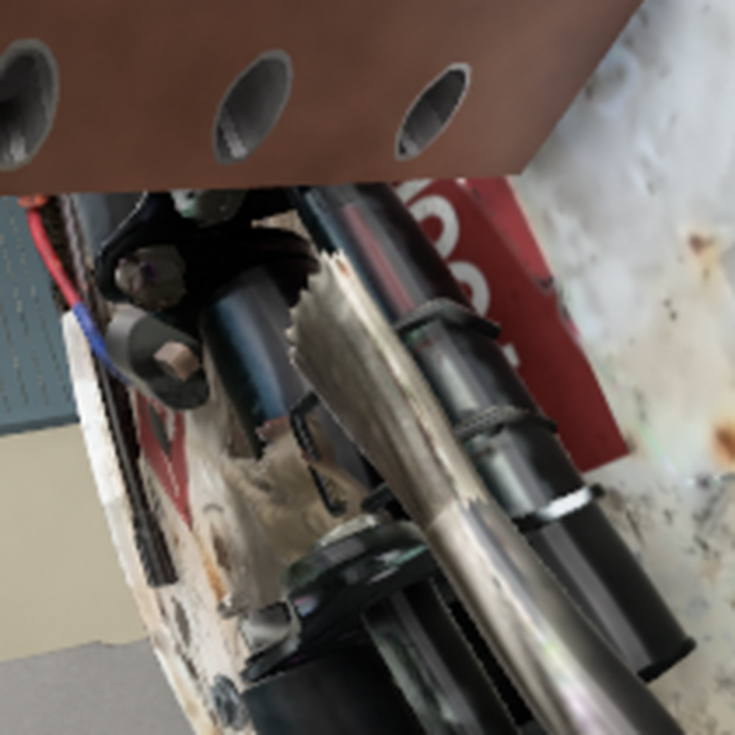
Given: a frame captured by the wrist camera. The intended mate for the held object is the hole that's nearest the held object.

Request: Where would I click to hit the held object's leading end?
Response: [313, 304]
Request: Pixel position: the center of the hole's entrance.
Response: [249, 110]
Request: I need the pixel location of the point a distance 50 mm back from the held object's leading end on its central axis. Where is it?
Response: [577, 690]
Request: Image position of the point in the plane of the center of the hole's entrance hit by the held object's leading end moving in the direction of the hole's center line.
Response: [228, 119]
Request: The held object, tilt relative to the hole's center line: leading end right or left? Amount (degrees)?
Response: Left, 5.8°
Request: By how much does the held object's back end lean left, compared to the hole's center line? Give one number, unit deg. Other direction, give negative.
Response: -5.8
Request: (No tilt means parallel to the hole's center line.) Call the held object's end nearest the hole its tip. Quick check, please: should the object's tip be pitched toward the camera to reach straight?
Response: Yes
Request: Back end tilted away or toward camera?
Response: toward
